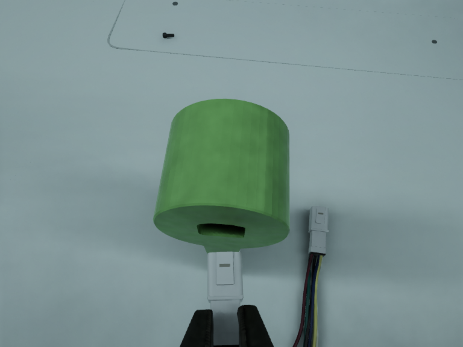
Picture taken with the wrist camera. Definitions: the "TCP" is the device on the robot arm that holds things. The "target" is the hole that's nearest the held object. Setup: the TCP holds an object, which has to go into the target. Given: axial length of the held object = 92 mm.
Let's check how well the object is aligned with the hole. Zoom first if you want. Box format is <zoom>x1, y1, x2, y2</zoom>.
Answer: <zoom>150, 157, 340, 347</zoom>
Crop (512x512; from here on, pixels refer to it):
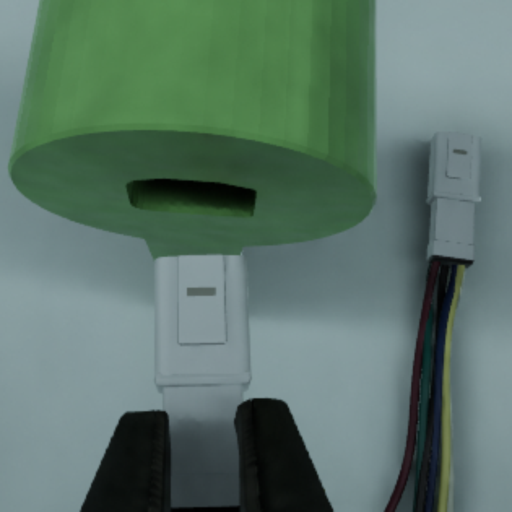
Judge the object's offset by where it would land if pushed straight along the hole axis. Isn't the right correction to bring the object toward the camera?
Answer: No
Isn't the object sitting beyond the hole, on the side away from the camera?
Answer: No
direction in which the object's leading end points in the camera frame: [0.02, -0.89, 0.45]
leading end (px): (201, 261)
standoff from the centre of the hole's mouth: 8.5 mm
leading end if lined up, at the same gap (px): (185, 265)
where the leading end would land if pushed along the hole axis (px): (207, 192)
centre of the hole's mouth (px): (191, 198)
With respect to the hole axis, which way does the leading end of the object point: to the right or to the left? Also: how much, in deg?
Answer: 3° left
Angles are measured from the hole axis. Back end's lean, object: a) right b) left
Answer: a
